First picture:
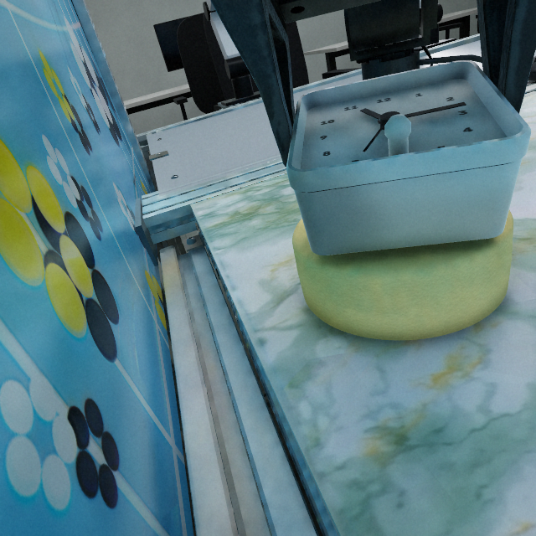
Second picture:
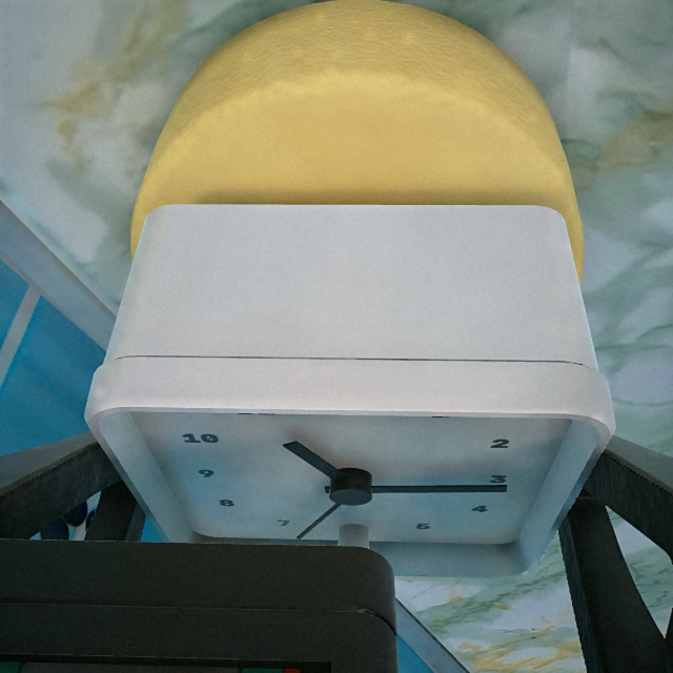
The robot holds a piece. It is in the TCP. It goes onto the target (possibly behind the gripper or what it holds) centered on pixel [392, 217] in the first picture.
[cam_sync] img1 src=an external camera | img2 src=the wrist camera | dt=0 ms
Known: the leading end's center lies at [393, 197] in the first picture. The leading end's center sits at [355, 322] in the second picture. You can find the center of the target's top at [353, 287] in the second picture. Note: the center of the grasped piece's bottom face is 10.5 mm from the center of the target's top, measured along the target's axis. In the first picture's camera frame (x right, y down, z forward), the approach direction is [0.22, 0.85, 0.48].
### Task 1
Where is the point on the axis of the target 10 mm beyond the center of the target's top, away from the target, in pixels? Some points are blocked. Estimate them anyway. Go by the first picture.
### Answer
[391, 198]
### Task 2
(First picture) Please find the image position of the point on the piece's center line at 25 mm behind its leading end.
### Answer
[391, 149]
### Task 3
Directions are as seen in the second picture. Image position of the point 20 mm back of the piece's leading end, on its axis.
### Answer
[353, 403]
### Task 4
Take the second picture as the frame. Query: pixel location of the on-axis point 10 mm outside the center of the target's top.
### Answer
[351, 317]
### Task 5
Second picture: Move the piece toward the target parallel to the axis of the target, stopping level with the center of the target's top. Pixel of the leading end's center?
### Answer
[357, 290]
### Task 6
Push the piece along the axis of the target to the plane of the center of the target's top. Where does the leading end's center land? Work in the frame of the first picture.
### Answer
[394, 217]
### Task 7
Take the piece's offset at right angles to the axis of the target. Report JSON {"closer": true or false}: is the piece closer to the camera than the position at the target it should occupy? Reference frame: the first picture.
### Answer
{"closer": true}
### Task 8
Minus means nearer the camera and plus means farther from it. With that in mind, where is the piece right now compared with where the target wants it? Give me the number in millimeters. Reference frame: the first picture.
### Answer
-1 mm
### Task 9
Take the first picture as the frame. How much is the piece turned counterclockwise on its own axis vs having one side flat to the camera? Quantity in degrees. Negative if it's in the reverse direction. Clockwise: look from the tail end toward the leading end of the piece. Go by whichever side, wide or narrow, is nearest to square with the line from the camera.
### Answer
5
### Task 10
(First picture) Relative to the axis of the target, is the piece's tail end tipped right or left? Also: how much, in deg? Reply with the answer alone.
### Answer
1° right
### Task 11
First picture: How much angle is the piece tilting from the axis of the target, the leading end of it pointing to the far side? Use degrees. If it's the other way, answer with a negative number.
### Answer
12
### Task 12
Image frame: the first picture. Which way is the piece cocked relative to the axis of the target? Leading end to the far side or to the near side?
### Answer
Far side
